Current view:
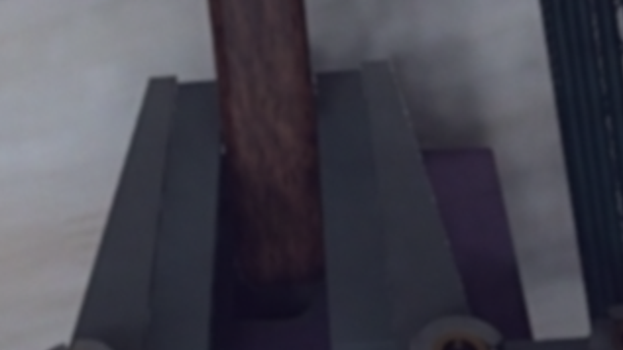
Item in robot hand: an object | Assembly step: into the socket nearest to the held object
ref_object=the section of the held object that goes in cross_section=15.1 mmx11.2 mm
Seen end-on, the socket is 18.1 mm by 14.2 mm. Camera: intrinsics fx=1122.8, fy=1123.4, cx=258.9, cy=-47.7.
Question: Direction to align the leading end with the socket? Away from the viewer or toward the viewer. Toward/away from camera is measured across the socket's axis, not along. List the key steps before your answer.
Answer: Leading end at (286, 276), socket at (255, 292)
Gap along the axis ≈ 0.9 mm
Pushed straight in, it lands at (286, 280)
Its miss has a component of 8.5 px away from the viewer
Scale that way ≈ 3.69 px/mm
Offset = 8.5 / 3.69 = 2.3 mm
Final answer: Toward

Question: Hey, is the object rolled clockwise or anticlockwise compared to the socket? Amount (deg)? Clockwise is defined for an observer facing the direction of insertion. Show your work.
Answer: Across its leading end, its midline runs from (244, 280) to (328, 271)
Matched to the socket, that would run from (244, 277) to (328, 274)
So it's rolled about 7° anticlockwise
Final answer: 7° anticlockwise

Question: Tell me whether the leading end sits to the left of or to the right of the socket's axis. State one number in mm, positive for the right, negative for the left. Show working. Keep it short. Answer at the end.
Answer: Leading end at (286, 276), socket at (255, 292)
Gap along the axis ≈ 0.9 mm
Pushed straight in, it lands at (286, 280)
Its miss has a component of 32.8 px to the right
Scale that way ≈ 6.22 px/mm
Offset = 32.8 / 6.22 = 5.3 mm
Final answer: 5.3

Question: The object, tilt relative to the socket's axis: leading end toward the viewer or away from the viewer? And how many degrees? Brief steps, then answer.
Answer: If it were straight, the object would be seen about 56° from end-on
It's seen about 54° from end-on
Its tail end leans 56 - 54 = 2° toward the viewer, so its leading end points away from the viewer
Final answer: 2° away

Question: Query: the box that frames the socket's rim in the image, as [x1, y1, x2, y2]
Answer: [192, 265, 313, 321]

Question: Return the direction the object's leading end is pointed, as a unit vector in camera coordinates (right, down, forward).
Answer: [0.10, 0.94, 0.34]
